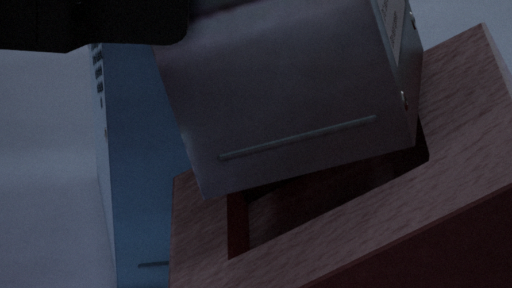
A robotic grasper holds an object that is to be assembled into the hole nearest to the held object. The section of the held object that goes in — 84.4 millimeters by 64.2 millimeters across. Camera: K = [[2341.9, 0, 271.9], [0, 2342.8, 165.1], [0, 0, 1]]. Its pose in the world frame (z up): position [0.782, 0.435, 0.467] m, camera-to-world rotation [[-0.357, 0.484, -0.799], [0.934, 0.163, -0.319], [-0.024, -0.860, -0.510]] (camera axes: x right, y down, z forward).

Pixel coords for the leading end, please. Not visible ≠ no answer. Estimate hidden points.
(318, 122)

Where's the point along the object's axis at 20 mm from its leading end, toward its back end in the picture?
(299, 61)

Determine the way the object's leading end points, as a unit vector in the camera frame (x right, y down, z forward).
[0.30, 0.89, 0.33]

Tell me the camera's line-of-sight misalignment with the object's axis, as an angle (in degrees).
71

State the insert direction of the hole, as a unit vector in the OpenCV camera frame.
[0.46, 0.84, 0.30]

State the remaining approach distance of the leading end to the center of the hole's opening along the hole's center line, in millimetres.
10.4 mm

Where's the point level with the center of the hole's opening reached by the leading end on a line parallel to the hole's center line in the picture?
(334, 150)

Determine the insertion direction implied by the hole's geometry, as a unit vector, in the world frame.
[0.00, 0.47, -0.88]

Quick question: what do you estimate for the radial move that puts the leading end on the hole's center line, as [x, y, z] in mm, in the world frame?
[6.6, -1.5, -0.8]

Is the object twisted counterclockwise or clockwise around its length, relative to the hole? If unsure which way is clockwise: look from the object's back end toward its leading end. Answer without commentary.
clockwise

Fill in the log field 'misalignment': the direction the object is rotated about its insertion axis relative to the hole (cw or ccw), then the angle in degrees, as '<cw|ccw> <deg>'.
cw 7

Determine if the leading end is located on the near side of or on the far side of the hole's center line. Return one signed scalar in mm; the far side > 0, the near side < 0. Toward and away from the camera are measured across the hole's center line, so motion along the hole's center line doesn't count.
4.7

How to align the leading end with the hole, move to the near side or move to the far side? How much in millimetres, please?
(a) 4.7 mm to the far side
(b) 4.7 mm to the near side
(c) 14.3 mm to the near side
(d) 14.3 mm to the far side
b

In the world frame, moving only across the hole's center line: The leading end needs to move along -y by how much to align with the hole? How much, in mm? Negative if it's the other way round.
1.5

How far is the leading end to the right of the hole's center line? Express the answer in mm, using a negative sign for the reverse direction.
4.9

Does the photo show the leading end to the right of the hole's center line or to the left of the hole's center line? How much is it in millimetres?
4.9 mm right

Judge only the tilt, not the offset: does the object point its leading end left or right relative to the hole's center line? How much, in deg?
10° left

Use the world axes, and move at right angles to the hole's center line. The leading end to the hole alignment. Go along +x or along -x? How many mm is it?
6.6 mm +x

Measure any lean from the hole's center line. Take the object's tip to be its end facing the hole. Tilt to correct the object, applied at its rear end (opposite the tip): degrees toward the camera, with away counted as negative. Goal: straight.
-2°

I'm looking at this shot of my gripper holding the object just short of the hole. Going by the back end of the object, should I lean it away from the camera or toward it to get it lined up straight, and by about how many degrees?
Away from the camera, 2°

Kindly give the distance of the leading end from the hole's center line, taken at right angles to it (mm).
6.8
